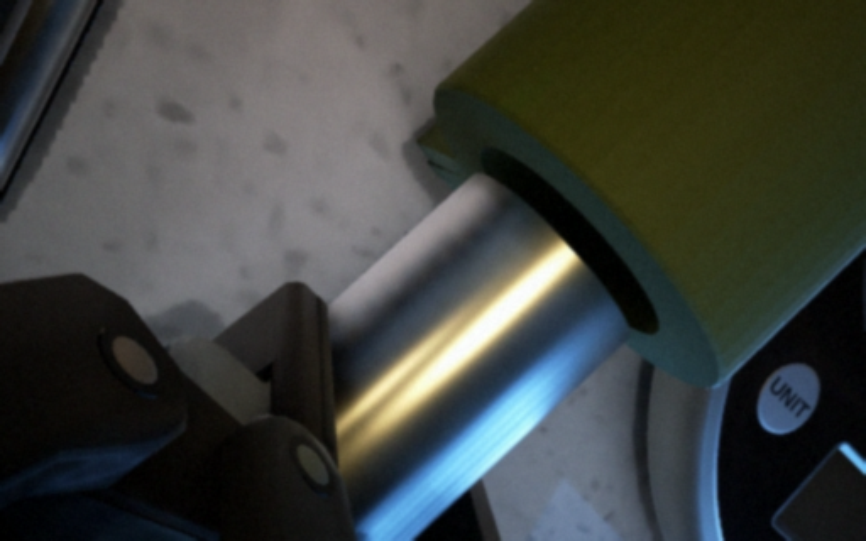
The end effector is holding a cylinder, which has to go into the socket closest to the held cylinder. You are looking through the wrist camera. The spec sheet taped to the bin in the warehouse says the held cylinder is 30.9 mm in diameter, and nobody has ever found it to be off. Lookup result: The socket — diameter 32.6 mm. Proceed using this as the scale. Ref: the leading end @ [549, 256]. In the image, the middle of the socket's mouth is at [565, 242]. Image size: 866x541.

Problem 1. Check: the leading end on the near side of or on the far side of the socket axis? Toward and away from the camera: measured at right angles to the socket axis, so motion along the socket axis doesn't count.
far side
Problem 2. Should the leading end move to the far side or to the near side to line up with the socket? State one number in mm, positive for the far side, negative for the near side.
-6.6
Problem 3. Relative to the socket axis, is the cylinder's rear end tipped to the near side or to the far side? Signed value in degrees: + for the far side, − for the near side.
0
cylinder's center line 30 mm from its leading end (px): [388, 404]
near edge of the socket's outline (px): [588, 220]
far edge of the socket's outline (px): [548, 258]
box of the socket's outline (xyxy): [480, 146, 659, 334]
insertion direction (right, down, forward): [0.74, -0.67, 0.07]
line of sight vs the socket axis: 78 deg
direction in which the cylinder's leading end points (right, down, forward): [0.74, -0.67, 0.07]
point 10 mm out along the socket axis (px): [509, 294]
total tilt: 0 deg
